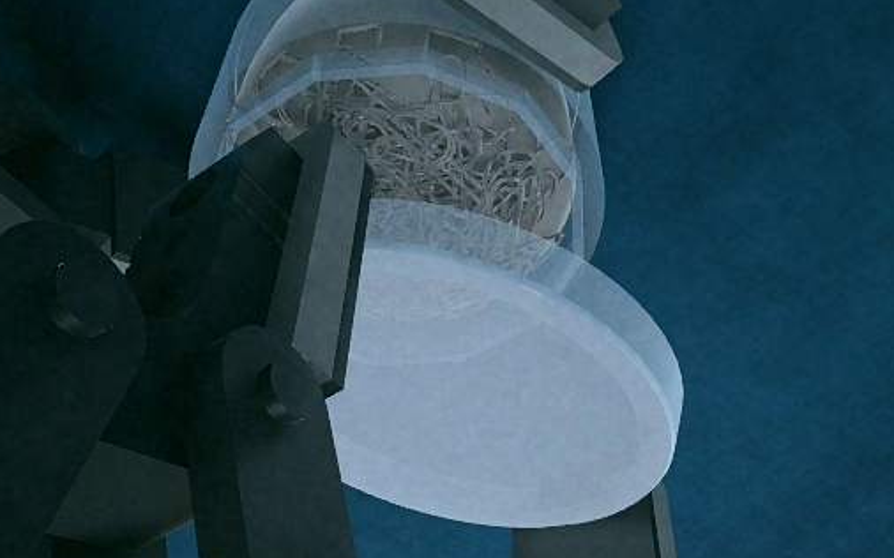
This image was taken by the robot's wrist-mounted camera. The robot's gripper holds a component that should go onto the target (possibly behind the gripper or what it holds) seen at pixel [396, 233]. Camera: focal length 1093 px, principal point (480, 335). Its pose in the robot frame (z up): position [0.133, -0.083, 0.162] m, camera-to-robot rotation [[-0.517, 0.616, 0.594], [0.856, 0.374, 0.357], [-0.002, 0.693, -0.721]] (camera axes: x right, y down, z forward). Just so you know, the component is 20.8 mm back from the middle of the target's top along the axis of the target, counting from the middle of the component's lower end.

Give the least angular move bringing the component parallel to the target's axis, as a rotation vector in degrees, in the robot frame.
[-7, -16, 0]
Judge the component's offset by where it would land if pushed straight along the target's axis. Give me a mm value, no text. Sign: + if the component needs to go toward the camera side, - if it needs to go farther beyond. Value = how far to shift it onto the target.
4
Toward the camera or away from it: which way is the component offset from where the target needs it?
Away
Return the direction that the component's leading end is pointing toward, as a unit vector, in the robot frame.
[-0.27, 0.12, -0.95]
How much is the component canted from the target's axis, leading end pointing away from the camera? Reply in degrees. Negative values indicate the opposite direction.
-11
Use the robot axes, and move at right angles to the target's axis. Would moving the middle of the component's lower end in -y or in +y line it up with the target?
-y
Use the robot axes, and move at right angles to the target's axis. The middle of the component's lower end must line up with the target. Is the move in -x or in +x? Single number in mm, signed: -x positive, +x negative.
0
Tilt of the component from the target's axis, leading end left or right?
Right
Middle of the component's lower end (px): (448, 364)
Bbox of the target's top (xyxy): [201, 63, 584, 366]
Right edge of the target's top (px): (587, 245)
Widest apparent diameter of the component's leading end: 472 px
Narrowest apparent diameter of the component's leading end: 259 px
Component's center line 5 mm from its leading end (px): (438, 396)
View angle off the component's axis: 57°
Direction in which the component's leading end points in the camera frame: [0.25, -0.78, 0.57]
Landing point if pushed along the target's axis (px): (452, 260)
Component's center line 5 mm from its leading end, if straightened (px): (447, 393)
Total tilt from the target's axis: 17°
